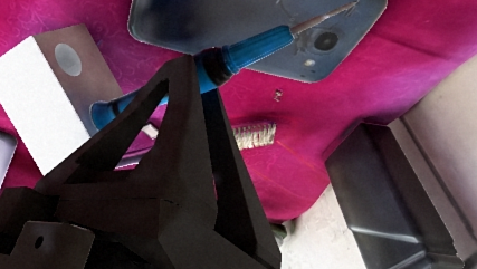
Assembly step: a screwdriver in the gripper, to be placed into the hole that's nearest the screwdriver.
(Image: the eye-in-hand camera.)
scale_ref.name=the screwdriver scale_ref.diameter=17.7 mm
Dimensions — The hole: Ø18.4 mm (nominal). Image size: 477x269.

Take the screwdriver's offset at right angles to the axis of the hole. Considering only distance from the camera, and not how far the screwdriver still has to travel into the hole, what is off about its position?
It is too close to the camera
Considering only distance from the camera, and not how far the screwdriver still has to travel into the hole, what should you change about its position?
Move it farther from the camera
